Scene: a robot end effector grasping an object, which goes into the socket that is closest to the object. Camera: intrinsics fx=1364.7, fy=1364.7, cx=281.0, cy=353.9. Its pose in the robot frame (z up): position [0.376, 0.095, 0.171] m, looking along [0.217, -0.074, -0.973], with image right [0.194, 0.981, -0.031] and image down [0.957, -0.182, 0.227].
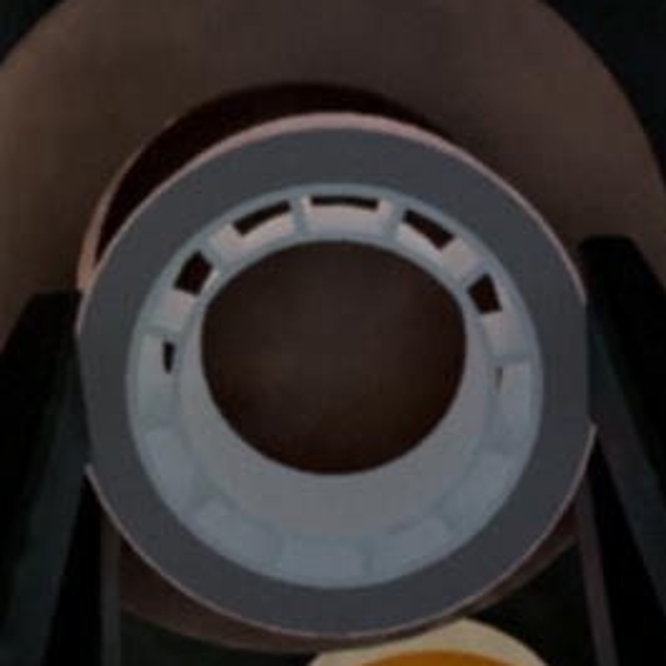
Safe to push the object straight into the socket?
No. Shift the object 3.4 mm to the left and 1.8 mm toward the top of the picture. Then push it straight in.
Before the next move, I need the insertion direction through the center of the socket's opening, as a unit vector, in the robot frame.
[0.00, 0.00, -1.00]
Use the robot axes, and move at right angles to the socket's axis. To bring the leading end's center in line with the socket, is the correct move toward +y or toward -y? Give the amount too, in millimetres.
-y, 2.9 mm
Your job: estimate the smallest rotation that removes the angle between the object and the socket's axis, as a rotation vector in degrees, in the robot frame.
[0, 1, 0]
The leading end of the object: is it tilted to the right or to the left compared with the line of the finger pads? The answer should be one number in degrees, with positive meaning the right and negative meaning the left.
0
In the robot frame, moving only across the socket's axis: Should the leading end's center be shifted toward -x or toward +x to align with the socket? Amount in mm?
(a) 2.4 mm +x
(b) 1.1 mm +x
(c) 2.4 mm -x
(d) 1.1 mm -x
c
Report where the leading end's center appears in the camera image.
(333, 347)
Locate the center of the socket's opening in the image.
(299, 309)
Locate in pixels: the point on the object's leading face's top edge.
(335, 112)
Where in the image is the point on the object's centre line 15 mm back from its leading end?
(333, 385)
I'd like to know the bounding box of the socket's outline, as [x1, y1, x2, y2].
[77, 80, 525, 521]
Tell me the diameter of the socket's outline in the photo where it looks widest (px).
449 px
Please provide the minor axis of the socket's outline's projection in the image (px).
438 px
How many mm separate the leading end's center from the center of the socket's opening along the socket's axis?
Can't tell exactly from nearly end-on: roughly 0 to 15 mm. A side view would help.
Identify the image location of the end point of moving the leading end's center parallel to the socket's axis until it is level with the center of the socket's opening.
(332, 326)
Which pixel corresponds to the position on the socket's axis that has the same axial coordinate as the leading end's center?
(297, 329)
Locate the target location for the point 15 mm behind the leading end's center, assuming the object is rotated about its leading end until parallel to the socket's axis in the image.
(334, 387)
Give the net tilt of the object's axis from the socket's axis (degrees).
1°
